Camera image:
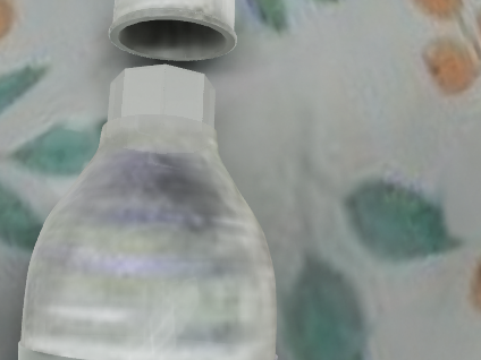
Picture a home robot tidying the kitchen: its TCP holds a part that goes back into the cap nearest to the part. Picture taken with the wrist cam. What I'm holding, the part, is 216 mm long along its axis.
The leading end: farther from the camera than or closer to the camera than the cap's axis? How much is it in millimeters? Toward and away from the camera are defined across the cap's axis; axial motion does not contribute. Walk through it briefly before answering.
Leading end at [163, 85], cap at [172, 40]
Gap along the axis ≈ 11.8 mm
Pushed straight in, it lands at [166, 41]
Its miss has a component of 1.2 px farther from the camera
Scale that way ≈ 1.41 px/mm
Offset = 1.2 / 1.41 = 0.9 mm
=> farther, 0.9 mm

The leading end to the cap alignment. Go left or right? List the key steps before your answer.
Leading end at [163, 85], cap at [172, 40]
Gap along the axis ≈ 11.8 mm
Pushed straight in, it lands at [166, 41]
Its miss has a component of 6.4 px left
Scale that way ≈ 4.05 px/mm
Offset = 6.4 / 4.05 = 1.6 mm
=> right

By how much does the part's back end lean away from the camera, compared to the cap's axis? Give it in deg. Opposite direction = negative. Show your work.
If it were straight, the part would be seen about 74° from end-on
It's seen about 68° from end-on
Its back end leans 74 - 68 = 6° closer to the camera, so its leading end points farther from the camera
=> -6

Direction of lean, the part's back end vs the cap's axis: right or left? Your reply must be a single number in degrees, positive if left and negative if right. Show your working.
Leading end at [163, 85]
50 mm back along its center line: [151, 290]
If it were straight, that would be at [150, 289]
The difference has a component of 1.4 px right
At about 4.25 px/mm, that's 1.4 / 4.25 = 0.3 mm
Its back end leans asin(0.3 / 50) = 0° that way
=> 0
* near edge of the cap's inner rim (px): [174, 19]
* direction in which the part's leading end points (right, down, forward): [0.05, -1.00, 0.01]
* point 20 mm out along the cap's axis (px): [167, 117]
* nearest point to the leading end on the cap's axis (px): [169, 84]
